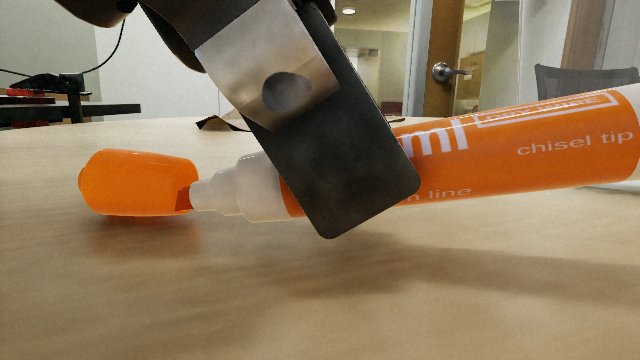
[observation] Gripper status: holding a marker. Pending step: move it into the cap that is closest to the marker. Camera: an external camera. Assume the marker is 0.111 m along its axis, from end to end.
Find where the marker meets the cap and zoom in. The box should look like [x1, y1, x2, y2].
[110, 100, 310, 300]
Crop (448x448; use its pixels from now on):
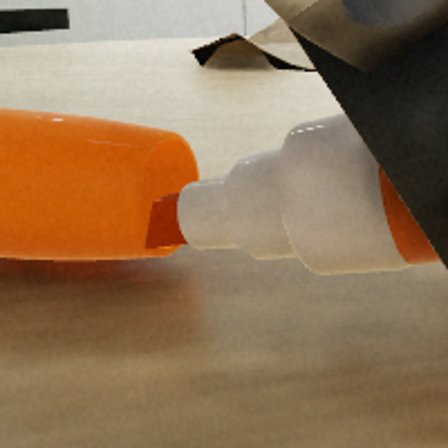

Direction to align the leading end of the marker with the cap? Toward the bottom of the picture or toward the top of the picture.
up

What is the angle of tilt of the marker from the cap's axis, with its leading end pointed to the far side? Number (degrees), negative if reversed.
4

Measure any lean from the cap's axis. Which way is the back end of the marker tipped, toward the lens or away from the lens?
Toward the lens

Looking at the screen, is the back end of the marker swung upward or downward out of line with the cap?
upward

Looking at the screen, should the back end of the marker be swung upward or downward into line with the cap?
downward

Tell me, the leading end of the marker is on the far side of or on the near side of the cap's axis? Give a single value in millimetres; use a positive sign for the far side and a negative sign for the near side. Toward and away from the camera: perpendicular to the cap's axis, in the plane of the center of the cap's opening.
-7

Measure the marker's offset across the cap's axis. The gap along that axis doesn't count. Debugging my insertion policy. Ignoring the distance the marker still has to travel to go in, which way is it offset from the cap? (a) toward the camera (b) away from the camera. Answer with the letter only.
a

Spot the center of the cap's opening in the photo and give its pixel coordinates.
(170, 193)

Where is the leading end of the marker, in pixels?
(149, 231)

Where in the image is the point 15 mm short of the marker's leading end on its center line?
(275, 213)

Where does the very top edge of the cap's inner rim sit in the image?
(175, 139)

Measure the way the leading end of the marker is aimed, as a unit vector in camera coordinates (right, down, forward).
[-0.97, 0.14, 0.19]

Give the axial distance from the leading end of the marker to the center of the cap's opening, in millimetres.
2

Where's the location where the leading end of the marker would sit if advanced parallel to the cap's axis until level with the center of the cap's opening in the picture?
(134, 230)

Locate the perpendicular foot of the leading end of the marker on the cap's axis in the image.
(184, 194)

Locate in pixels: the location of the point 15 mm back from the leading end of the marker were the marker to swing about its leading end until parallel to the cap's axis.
(279, 241)
